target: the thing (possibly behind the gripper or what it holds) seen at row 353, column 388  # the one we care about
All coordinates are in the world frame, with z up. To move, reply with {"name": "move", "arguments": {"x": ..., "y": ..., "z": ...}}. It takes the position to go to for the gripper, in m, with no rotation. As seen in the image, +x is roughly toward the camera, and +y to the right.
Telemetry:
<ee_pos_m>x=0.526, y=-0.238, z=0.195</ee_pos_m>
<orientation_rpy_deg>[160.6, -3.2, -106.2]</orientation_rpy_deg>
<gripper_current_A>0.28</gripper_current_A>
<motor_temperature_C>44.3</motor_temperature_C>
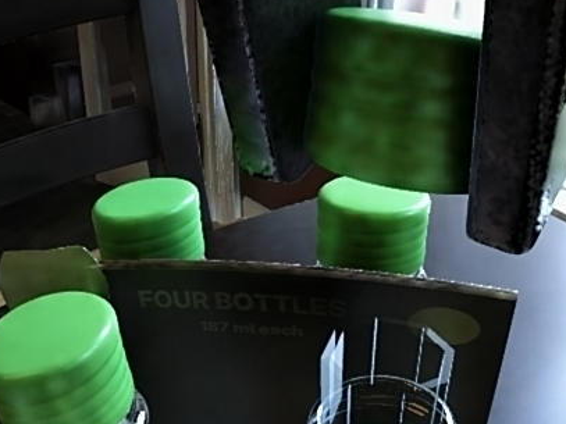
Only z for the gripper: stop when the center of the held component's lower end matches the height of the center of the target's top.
{"name": "move", "arguments": {"x": 0.526, "y": -0.238, "z": 0.164}}
